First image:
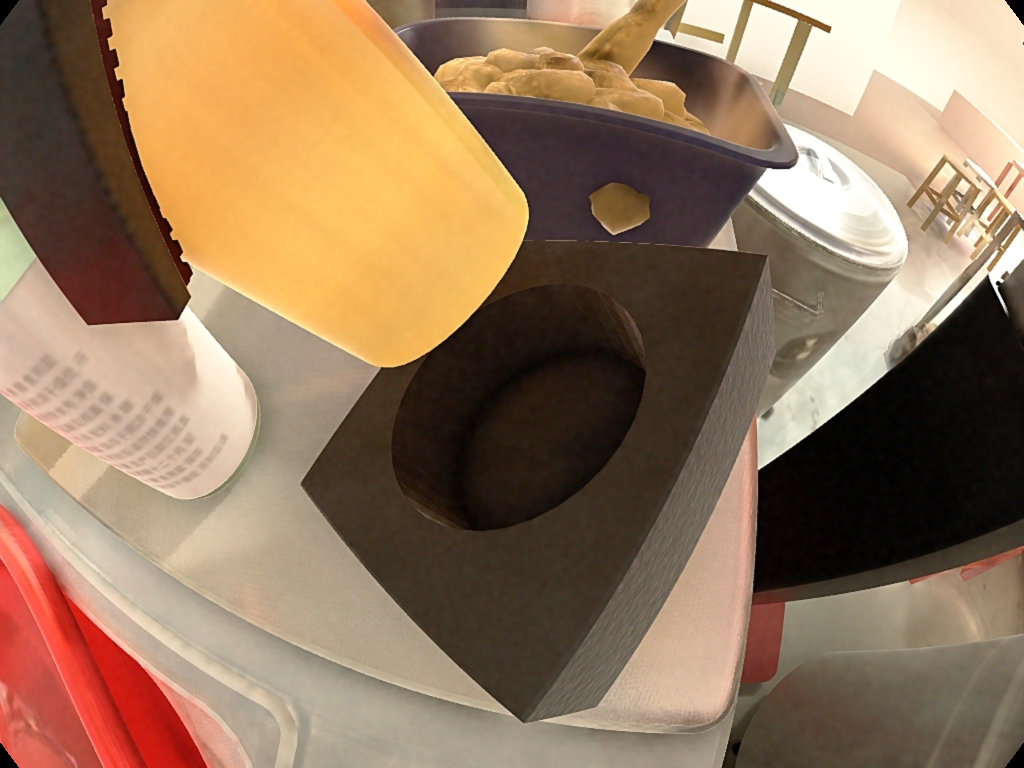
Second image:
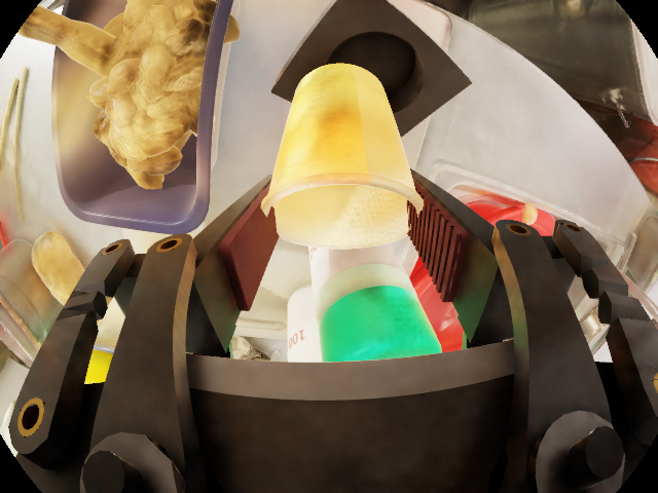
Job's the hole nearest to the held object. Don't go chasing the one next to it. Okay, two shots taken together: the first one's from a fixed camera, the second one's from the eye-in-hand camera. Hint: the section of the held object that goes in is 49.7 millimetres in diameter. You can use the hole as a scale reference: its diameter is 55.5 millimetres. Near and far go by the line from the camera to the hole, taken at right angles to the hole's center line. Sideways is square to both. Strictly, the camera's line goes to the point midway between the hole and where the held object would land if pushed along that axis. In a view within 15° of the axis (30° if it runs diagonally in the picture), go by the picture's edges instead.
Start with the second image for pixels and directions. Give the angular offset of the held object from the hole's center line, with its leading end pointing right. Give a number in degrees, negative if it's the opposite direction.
-1
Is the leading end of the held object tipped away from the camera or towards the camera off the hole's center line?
Towards
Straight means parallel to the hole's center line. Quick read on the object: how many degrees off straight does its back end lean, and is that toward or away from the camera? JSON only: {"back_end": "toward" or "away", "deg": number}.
{"back_end": "away", "deg": 9}
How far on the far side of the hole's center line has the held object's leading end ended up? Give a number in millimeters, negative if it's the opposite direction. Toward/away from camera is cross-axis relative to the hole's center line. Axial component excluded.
2.8
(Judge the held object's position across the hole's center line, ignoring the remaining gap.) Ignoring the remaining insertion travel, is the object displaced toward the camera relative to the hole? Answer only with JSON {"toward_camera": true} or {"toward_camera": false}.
{"toward_camera": false}
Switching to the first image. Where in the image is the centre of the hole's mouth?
[502, 389]
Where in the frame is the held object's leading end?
[441, 273]
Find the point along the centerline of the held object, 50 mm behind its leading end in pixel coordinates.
[246, 111]
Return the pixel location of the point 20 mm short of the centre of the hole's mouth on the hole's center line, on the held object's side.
[440, 321]
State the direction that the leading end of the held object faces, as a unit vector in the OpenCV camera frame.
[0.62, 0.48, 0.63]
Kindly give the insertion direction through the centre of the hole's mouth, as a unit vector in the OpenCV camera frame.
[0.48, 0.56, 0.68]
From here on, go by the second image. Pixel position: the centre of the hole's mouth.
[375, 77]
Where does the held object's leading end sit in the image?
[340, 98]
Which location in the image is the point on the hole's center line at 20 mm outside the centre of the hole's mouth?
[379, 93]
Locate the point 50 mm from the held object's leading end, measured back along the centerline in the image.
[341, 176]
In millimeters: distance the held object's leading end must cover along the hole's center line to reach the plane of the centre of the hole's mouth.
17.4 mm
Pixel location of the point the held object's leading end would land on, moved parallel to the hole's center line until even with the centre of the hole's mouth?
[340, 83]
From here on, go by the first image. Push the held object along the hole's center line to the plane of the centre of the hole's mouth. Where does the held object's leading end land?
[486, 327]
